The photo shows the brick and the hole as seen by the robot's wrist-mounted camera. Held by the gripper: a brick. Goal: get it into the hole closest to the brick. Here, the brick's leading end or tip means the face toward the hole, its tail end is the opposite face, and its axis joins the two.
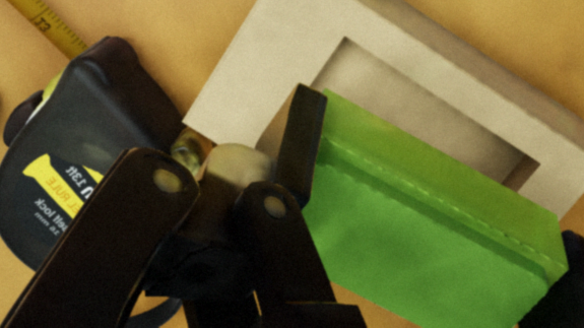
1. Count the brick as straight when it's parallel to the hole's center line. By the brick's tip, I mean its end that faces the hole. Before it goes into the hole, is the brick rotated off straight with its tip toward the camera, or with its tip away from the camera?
It's rotated with its tip toward the camera.
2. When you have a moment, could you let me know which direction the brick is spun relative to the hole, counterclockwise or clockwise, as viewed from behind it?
Counterclockwise
